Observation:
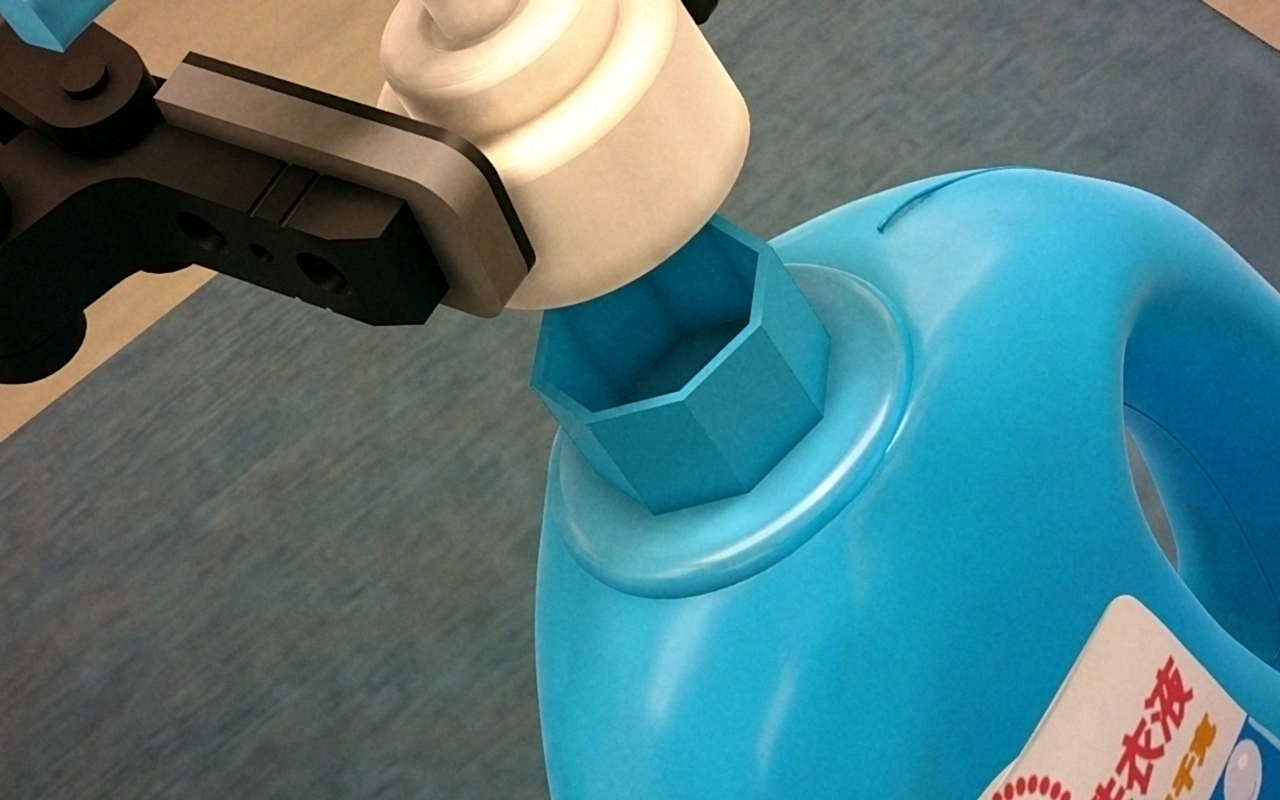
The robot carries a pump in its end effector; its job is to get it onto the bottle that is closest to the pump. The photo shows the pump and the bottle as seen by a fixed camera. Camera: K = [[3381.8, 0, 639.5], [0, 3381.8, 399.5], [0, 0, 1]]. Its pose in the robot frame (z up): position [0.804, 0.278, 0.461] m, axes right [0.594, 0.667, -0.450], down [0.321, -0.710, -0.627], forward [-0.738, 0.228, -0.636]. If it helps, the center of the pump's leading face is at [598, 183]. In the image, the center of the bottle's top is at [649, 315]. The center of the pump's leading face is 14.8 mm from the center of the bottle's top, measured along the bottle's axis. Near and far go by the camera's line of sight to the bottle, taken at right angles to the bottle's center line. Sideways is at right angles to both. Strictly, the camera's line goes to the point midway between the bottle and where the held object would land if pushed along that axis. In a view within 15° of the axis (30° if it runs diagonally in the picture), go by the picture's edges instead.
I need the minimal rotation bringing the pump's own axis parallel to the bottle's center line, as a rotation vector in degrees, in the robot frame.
[1, 0, 0]
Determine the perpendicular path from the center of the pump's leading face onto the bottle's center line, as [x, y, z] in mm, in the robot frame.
[3.4, -4.9, 0.0]
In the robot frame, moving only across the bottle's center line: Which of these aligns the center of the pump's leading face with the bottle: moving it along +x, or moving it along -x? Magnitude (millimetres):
3.4 mm +x
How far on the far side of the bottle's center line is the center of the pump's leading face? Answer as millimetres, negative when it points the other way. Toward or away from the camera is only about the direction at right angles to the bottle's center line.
4.7
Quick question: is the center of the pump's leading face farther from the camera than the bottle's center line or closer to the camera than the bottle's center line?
farther
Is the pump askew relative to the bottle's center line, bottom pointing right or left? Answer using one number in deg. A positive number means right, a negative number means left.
0
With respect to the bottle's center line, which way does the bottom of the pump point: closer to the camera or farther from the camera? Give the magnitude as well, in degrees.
1° closer
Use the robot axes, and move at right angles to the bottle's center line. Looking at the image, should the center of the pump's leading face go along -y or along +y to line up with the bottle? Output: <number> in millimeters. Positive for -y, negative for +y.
4.9
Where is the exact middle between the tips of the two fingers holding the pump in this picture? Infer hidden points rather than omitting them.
[555, 69]
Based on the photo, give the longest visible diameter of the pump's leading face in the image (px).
334
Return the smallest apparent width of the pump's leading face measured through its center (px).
194
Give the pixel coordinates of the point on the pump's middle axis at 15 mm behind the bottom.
[532, 85]
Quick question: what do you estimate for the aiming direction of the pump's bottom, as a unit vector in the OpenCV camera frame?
[0.45, 0.64, 0.63]
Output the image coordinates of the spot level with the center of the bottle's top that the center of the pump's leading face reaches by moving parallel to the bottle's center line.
[661, 274]
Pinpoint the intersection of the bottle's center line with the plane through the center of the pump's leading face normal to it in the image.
[586, 224]
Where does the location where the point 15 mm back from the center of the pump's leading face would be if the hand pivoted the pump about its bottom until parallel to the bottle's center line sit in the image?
[532, 86]
